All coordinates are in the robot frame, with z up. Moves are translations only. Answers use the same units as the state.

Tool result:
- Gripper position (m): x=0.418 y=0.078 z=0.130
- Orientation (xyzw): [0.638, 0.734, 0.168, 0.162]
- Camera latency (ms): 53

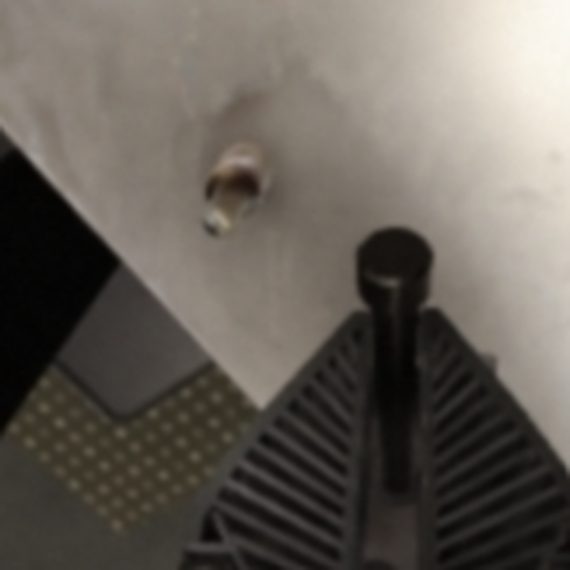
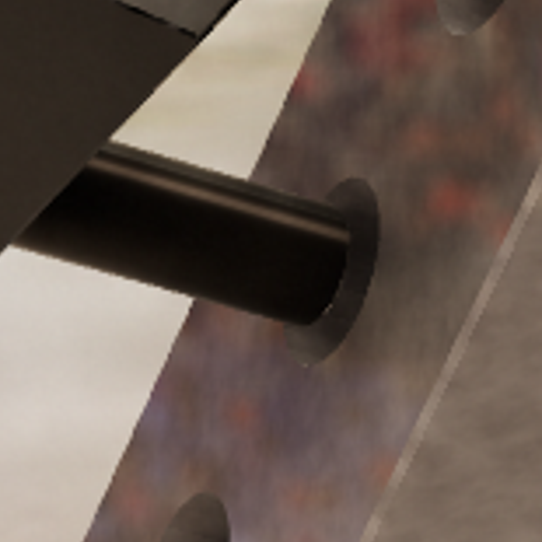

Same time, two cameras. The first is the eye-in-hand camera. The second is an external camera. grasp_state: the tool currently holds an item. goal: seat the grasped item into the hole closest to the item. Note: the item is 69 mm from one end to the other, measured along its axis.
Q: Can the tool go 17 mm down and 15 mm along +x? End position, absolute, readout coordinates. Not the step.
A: x=0.433 y=0.078 z=0.113

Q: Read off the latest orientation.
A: [0.638, 0.734, 0.168, 0.162]
